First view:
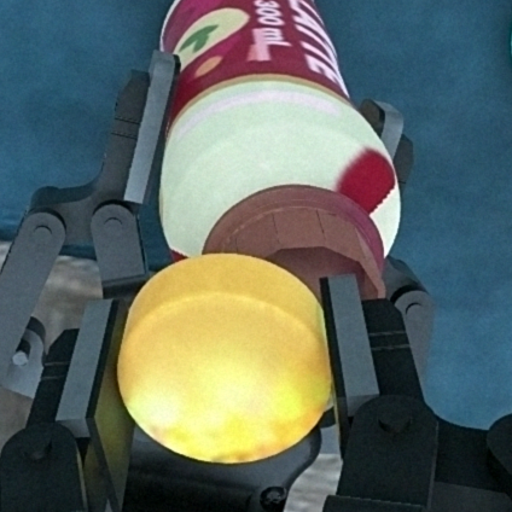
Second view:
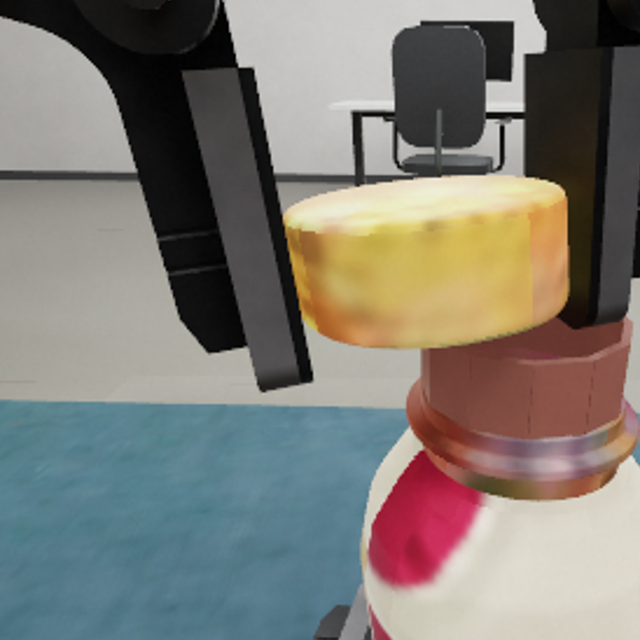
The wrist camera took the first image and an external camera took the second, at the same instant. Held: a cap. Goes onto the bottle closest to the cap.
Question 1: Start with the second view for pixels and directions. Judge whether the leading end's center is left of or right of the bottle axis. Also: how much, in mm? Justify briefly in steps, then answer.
Leading end at (436, 304), bottle at (526, 317)
Gap along the axis ≈ 3.7 mm
Pushed straight on, it lands at (436, 326)
Its miss has a component of 89.8 px left
Scale that way ≈ 6.48 px/mm
Offset = 89.8 / 6.48 = 13.9 mm
Final answer: 13.9 mm left

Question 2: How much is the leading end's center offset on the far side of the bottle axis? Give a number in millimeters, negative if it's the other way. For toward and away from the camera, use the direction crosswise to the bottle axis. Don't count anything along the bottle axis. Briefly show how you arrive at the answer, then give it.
The second view: leading end at (436, 304), bottle at (526, 317)
The first view: leading end at (227, 332), bottle at (301, 313)
Let g be the gap along the axis, d the offset away from the second view's camera, and s the offset to the right in the second view
s ≈ -13.9 mm
In the second view it looks 1.2 mm out along the axis: 0.93 g + 0.37 d + 0.03 s = 1.2
In the first view it looks 1.0 mm out along the axis: 0.59 g - 0.73 d + 0.34 s = 1.0
Solving: g = 3.7 mm, d = -4.9 mm
Final answer: -4.9

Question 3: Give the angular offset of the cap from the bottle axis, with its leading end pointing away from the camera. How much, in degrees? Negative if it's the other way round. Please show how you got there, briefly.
If it were straight, the cap would be seen about 69° from end-on
It's seen about 70° from end-on
Its tail end leans 70 - 69 = 1° farther from the camera, so its leading end points closer to the camera
Final answer: -1

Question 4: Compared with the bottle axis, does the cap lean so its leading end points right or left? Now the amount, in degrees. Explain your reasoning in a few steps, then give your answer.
Leading end at (436, 304)
10 mm back along its center line: (430, 238)
If it were straight, that would be at (436, 238)
The difference has a component of 5.4 px left
At about 7.04 px/mm, that's 5.4 / 7.04 = 0.8 mm
Its tail end leans asin(0.8 / 10) = 5° that way, so its leading end points right
Final answer: 5 deg right

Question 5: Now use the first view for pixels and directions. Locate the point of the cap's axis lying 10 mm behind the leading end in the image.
(226, 364)

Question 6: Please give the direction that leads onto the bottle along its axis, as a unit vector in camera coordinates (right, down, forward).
[0.02, -0.53, 0.85]

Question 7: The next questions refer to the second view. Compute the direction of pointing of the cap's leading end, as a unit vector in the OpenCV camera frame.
[0.07, 0.92, 0.40]

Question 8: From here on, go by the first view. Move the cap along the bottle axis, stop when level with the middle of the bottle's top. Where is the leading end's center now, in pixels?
(226, 321)

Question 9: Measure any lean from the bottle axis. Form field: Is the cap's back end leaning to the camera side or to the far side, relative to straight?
The back end leans 2° to the camera side.

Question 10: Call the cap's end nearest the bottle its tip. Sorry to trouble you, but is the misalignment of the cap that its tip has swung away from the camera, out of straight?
Yes
